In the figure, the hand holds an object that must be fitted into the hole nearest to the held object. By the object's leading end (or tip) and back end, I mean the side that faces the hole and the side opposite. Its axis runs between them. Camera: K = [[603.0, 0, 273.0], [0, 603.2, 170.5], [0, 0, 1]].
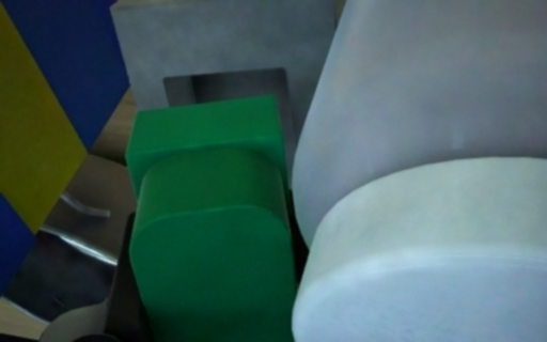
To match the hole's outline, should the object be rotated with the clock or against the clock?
against

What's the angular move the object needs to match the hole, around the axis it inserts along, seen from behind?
2 degrees counterclockwise

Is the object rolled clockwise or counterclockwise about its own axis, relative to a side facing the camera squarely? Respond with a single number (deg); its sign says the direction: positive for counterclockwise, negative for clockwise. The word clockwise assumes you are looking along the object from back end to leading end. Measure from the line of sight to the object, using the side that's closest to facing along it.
7

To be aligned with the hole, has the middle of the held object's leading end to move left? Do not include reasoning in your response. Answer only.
No

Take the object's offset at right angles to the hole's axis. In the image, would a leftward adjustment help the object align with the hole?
No

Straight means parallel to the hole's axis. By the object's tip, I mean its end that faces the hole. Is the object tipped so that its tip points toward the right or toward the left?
Its tip points toward the left.

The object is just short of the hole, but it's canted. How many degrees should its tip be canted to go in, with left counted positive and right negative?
-12°

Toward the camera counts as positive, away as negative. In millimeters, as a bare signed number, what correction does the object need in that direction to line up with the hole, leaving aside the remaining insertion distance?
-4

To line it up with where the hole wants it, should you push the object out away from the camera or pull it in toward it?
Push out
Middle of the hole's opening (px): x=242, y=179
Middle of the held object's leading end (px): x=225, y=217
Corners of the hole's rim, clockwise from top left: x=161, y=77, x=285, y=66, x=311, y=266, x=208, y=269
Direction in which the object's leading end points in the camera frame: [-0.08, -0.52, 0.85]
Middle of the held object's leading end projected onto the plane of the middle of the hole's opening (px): x=242, y=167
